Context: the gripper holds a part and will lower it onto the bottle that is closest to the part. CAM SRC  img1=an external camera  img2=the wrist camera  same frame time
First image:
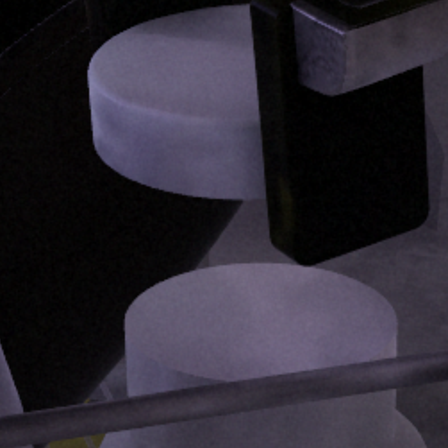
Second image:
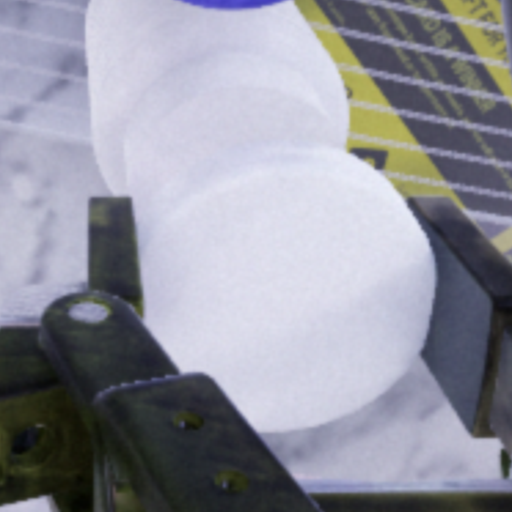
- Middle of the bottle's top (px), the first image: [260, 318]
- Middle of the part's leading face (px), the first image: [257, 132]
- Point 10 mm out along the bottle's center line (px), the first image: [260, 257]
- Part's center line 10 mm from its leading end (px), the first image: [254, 66]
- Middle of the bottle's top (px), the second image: [239, 187]
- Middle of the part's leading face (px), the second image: [269, 272]
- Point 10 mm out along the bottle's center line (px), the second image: [248, 214]
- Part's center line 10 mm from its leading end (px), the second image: [281, 306]
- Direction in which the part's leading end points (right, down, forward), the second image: [-0.02, -0.43, 0.90]
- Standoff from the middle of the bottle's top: 29.6 mm
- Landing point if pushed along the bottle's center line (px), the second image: [240, 185]
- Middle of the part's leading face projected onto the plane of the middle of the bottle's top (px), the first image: [258, 319]
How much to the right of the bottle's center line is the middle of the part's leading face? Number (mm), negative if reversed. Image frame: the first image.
-0.4
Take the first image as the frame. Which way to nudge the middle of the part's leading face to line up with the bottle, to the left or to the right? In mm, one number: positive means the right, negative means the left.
0.4
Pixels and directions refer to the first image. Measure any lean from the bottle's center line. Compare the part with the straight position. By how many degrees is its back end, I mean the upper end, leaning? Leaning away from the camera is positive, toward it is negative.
-2°
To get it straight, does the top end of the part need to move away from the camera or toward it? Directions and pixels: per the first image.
Away
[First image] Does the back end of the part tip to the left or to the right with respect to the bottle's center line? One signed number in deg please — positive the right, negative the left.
-1
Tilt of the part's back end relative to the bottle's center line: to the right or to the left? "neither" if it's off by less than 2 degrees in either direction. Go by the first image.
neither
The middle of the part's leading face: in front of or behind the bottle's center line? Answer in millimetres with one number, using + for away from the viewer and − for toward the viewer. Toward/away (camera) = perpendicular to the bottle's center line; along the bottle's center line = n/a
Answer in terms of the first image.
-0.1
